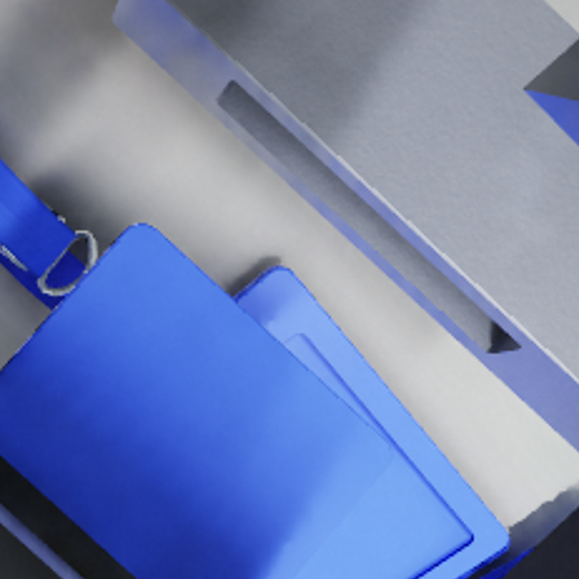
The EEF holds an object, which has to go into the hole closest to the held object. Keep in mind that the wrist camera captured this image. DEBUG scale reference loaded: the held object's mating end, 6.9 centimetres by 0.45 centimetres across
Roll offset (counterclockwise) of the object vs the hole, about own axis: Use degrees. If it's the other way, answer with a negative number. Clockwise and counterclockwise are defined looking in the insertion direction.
-1

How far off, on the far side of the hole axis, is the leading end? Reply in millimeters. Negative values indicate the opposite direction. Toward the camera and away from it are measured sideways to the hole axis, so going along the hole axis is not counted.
1.6

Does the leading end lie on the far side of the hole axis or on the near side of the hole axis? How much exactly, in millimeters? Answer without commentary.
Far side, 1.6 mm
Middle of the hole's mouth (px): (365, 221)
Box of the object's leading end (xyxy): [143, 219, 395, 445]
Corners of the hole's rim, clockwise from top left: (232, 78), (524, 348), (488, 354), (214, 101)
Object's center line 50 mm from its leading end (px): (99, 529)
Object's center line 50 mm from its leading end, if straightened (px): (97, 528)
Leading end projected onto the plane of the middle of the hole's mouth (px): (365, 227)
